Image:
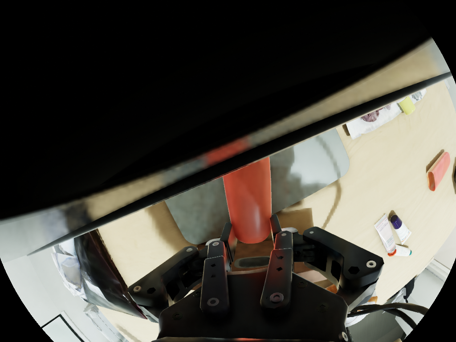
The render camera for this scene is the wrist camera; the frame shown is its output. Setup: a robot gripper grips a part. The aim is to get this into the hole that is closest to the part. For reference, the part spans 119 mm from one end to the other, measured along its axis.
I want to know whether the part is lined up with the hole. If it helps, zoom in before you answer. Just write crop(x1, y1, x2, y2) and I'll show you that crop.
crop(150, 130, 320, 300)
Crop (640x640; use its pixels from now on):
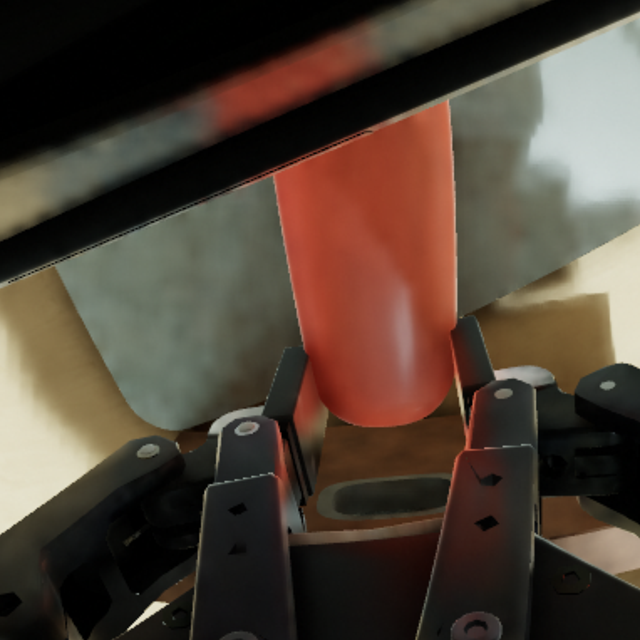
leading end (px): [387, 420]
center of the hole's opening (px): [394, 496]
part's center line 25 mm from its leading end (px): [380, 333]
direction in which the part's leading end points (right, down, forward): [0.12, 0.99, 0.09]
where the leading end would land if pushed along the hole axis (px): [396, 512]
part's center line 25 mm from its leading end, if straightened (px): [378, 331]
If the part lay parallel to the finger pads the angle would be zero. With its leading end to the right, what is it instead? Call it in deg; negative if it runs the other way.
-5
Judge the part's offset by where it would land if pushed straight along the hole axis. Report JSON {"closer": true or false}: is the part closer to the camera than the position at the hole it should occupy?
{"closer": true}
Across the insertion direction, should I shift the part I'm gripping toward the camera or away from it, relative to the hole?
I should shift it away from the camera.
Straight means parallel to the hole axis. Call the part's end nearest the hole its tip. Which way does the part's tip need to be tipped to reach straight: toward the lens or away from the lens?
Toward the lens, by 3°.
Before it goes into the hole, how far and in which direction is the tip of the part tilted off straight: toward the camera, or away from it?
3° away from the camera
